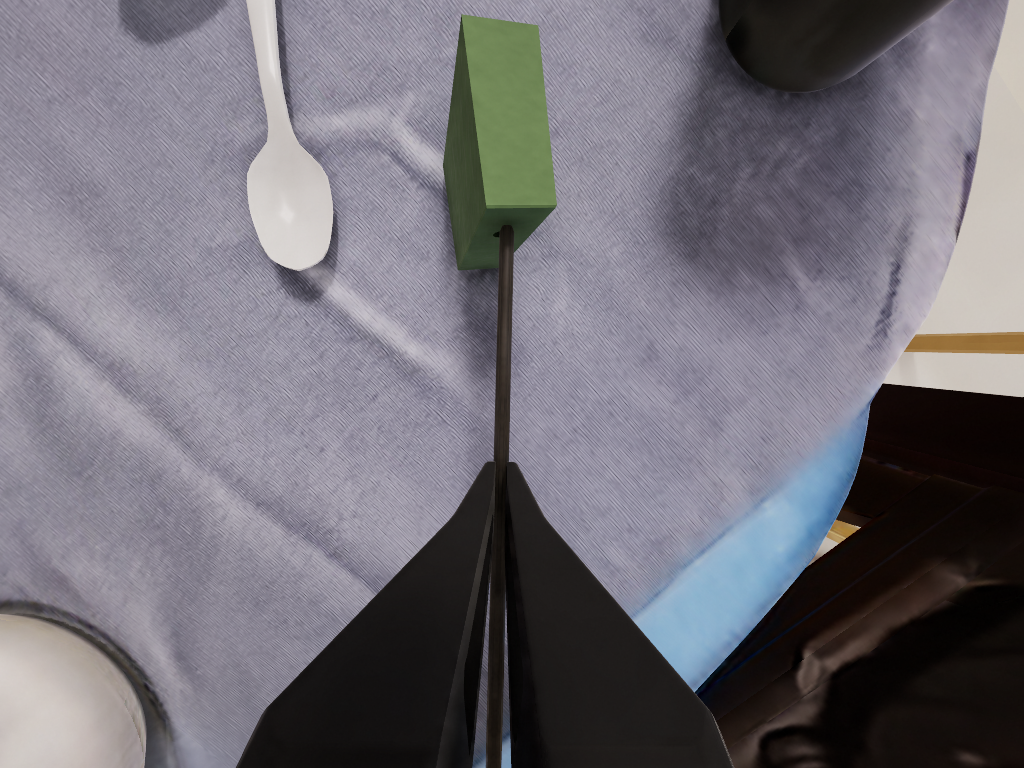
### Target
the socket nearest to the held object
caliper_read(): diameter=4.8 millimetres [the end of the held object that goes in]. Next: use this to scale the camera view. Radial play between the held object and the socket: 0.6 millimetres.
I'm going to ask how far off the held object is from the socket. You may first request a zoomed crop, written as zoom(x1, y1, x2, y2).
zoom(420, 190, 560, 330)
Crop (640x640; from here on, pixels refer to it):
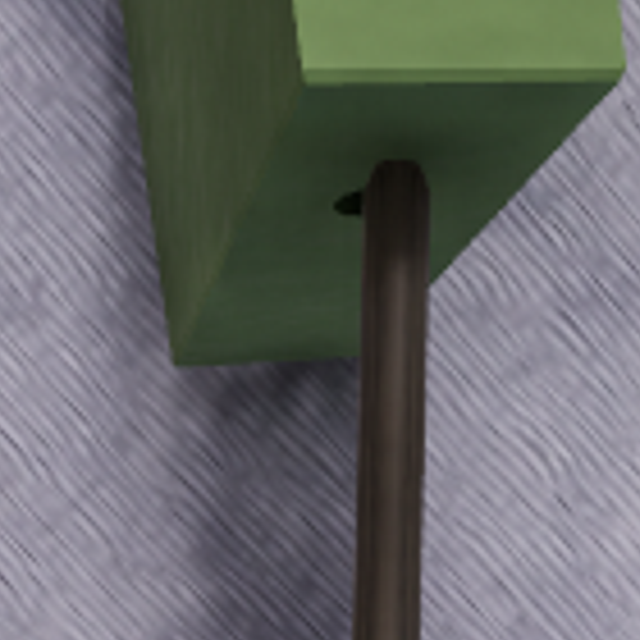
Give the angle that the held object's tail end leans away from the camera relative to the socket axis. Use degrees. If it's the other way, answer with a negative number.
1
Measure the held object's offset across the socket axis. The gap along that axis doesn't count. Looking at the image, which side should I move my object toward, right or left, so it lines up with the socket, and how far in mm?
Left, 2 mm
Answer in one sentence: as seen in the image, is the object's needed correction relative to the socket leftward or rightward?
Its needed correction is leftward.
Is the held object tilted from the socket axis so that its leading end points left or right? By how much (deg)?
right, 9 degrees
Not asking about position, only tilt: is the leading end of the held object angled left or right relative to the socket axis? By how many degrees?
right, 9 degrees
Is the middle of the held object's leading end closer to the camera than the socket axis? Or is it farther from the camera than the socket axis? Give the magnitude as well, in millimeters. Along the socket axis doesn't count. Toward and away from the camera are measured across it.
closer, 8 mm
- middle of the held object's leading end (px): [398, 167]
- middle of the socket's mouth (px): [375, 202]
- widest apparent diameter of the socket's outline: 84 px
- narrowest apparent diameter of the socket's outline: 28 px
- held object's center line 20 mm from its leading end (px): [390, 480]
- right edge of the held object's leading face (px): [432, 168]
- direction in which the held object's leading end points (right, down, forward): [0.03, -0.99, -0.14]
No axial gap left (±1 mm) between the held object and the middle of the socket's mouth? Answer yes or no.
yes
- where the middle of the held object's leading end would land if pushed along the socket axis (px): [396, 157]
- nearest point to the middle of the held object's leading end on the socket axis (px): [376, 211]
